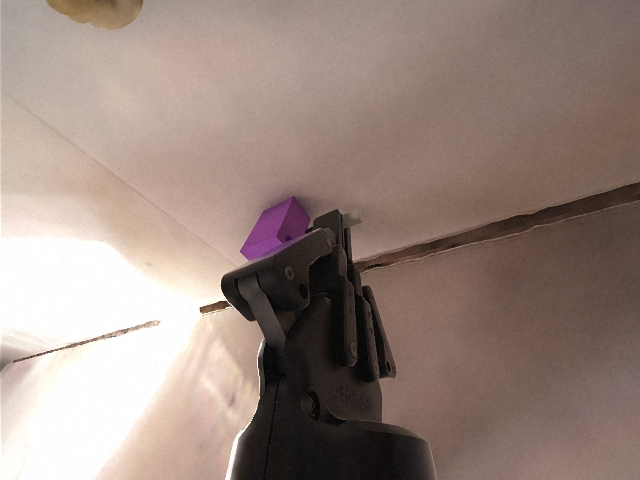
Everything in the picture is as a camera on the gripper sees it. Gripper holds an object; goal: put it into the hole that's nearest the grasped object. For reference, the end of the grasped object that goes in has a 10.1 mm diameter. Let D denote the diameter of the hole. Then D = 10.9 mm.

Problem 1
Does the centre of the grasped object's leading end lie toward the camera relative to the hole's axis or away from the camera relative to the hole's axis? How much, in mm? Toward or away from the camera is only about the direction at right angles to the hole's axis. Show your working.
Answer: Leading end at (308, 235), hole at (289, 241)
Gap along the axis ≈ 16.0 mm
Pushed straight in, it lands at (292, 241)
Its miss has a component of 2.2 px away from the camera
Scale that way ≈ 0.68 px/mm
Offset = 2.2 / 0.68 = 3.2 mm
Final answer: 3.2 mm away
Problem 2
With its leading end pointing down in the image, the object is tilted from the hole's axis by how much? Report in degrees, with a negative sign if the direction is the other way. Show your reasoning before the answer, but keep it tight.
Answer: Leading end at (308, 235)
30 mm back along its center line: (341, 221)
If it were straight, that would be at (341, 221)
The difference has a component of 0.1 px up in the image
At about 1.37 px/mm, that's 0.1 / 1.37 = 0.1 mm
Its back end leans asin(0.1 / 30) = 0° that way
Final answer: 0
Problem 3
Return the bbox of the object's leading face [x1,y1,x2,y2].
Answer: [304, 229, 311, 241]
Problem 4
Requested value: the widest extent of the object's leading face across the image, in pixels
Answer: 12
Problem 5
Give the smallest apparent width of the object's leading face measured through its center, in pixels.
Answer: 6
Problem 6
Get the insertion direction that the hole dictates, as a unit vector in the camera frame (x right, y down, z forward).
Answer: [-0.84, 0.31, 0.45]
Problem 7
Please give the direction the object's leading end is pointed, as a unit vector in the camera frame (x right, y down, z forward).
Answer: [-0.84, 0.32, 0.44]
